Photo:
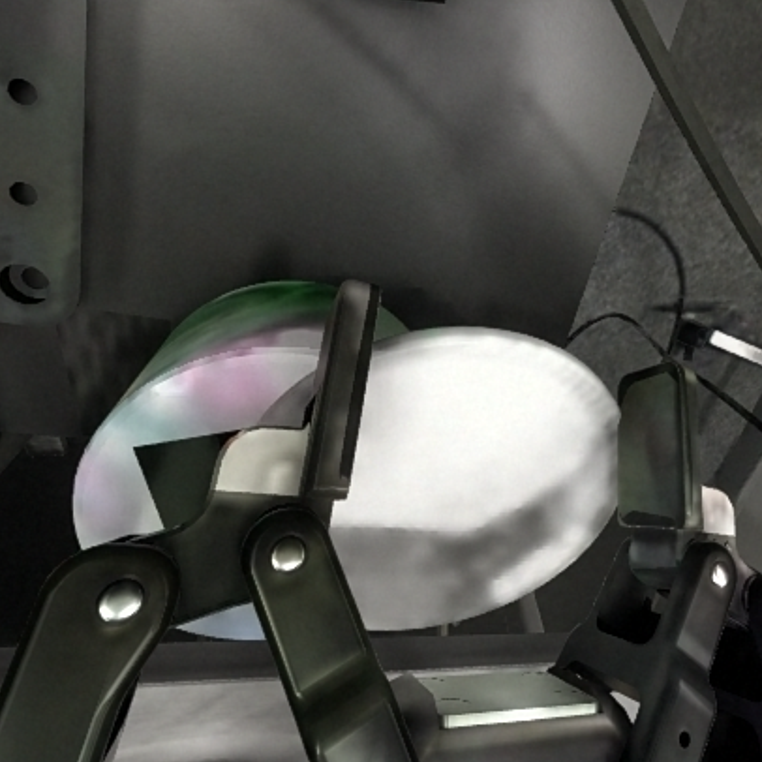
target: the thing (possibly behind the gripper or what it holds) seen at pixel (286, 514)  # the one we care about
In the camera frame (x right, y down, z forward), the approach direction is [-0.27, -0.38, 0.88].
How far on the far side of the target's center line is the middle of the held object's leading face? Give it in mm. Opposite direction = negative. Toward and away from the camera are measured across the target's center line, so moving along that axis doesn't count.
-10

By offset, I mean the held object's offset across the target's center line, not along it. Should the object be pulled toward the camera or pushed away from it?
pushed

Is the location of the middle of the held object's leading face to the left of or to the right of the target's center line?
right

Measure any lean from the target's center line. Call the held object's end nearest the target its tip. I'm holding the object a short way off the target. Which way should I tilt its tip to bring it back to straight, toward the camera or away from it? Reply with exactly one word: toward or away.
away

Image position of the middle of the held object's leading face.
x=443, y=490

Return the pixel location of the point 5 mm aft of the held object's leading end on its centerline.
x=446, y=504

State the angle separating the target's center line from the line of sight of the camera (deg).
41°

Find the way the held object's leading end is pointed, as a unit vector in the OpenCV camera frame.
[-0.25, -0.50, 0.83]

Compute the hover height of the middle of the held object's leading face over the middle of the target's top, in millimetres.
11 mm

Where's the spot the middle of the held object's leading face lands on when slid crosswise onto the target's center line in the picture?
x=281, y=542

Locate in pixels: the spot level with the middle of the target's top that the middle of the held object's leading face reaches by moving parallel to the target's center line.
x=437, y=467
